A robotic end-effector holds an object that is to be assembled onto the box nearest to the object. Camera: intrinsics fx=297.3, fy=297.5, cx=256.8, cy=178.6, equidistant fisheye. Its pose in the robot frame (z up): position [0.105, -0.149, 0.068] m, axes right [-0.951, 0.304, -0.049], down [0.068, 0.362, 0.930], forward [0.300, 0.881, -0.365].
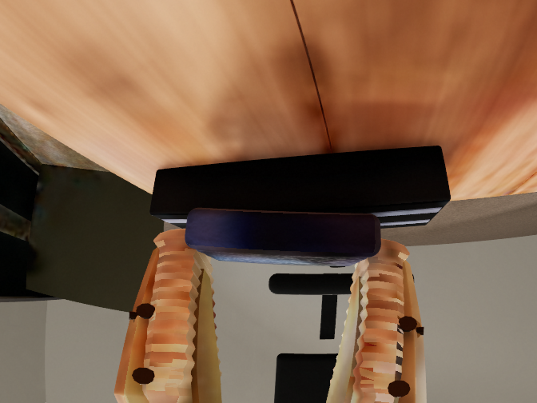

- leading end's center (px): (284, 224)
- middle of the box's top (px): (295, 224)
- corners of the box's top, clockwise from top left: (148, 215), (452, 201), (426, 226), (192, 234)
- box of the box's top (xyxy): [148, 201, 452, 234]
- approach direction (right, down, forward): [0.05, -0.93, 0.36]
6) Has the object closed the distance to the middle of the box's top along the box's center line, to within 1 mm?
no
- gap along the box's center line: 6.1 mm
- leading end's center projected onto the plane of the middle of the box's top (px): (284, 211)
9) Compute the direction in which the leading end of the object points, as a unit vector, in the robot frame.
[-0.02, 0.00, -1.00]
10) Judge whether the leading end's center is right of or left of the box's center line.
left
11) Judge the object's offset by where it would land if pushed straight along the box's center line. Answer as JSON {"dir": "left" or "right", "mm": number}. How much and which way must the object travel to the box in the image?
{"dir": "right", "mm": 5.6}
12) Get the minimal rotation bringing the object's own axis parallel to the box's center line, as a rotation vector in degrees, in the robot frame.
[0, -1, 0]
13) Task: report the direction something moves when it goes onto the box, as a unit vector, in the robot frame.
[0.00, 0.00, -1.00]
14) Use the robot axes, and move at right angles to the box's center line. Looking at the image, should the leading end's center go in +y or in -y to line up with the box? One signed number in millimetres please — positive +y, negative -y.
+27.8
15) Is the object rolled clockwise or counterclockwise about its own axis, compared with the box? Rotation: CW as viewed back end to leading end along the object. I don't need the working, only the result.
clockwise
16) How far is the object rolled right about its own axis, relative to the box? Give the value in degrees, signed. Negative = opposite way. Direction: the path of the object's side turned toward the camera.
+12
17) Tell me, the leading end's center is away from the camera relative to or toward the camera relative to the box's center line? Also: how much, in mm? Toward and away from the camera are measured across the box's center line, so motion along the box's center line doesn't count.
Unclear from this view: probably between 29.0 mm toward and 18.0 mm toward. A closer look or another angle would help.
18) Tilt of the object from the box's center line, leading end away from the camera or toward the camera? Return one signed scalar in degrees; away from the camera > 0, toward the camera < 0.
-1
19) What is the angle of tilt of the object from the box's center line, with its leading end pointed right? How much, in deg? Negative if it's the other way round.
+1
